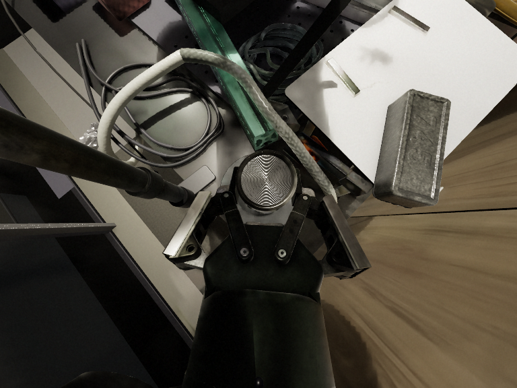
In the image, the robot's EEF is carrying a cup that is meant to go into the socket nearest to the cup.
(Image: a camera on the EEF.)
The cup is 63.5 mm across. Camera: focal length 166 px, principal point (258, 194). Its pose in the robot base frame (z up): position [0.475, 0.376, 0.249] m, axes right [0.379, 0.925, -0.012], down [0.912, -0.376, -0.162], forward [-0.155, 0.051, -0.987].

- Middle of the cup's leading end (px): (264, 189)
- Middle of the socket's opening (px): (259, 191)
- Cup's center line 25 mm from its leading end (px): (265, 186)
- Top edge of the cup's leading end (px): (264, 165)
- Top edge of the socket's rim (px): (259, 167)
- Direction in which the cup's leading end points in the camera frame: [0.02, 0.09, 1.00]
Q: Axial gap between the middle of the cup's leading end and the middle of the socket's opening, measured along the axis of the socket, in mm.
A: Can't tell exactly when looking along the axis: about 0 to 12 mm. A look from the side would help.
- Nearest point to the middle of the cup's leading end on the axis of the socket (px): (259, 190)
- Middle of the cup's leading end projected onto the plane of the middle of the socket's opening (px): (264, 189)
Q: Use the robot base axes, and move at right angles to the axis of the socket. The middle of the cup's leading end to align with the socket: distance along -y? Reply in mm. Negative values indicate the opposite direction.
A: 7
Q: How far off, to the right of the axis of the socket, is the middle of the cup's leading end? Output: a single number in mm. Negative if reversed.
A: 7
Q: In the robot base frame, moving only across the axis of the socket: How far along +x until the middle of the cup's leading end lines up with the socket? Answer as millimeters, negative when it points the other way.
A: -1
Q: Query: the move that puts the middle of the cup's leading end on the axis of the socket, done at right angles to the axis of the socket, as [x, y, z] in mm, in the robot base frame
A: [-0.6, -6.9, 0.0]
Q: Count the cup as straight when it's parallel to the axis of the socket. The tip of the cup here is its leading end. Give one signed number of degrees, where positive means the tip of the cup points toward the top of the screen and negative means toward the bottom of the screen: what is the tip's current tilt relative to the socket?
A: 4
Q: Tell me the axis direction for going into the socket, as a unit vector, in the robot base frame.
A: [0.00, 0.00, -1.00]
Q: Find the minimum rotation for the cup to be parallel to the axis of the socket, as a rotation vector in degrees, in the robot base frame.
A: [-2, -4, 0]
